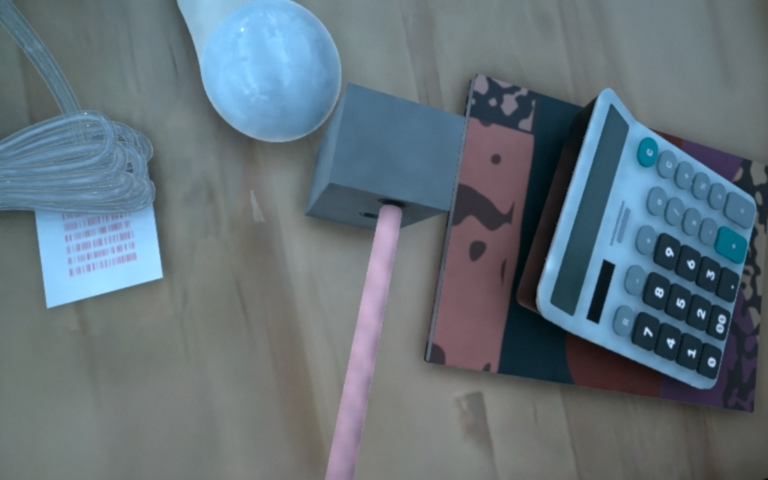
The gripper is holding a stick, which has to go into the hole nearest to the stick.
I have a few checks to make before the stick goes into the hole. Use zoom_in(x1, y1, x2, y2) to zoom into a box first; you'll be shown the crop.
zoom_in(320, 180, 430, 290)
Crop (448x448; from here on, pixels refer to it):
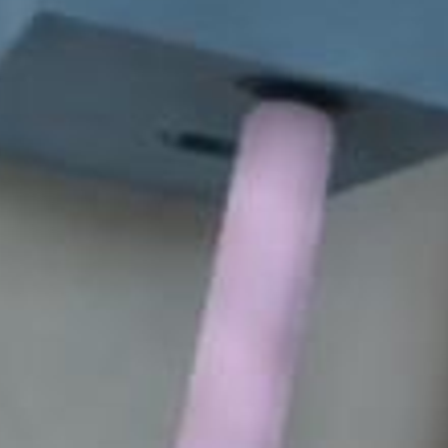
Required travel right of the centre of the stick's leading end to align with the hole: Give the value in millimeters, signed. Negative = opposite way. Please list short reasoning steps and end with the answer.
Leading end at (293, 112), hole at (298, 93)
Gap along the axis ≈ 1.6 mm
Pushed straight in, it lands at (296, 94)
Its miss has a component of 2.5 px left
Scale that way ≈ 11.33 px/mm
Offset = 2.5 / 11.33 = 0.2 mm
Answer: +0.2
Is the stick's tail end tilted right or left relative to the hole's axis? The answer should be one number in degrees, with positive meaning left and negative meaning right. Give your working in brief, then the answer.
Leading end at (293, 112)
20 mm back along its center line: (251, 328)
If it were straight, that would be at (252, 334)
The difference has a component of 2.1 px left
At about 11.63 px/mm, that's 2.1 / 11.63 = 0.2 mm
Its tail end leans asin(0.2 / 20) = 1° that way, so its leading end points right
Answer: +1
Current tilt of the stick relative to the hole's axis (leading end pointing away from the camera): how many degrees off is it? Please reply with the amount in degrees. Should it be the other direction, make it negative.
+9
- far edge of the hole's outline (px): (296, 105)
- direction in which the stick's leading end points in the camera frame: [0.18, -0.94, 0.29]
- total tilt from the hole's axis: 9°
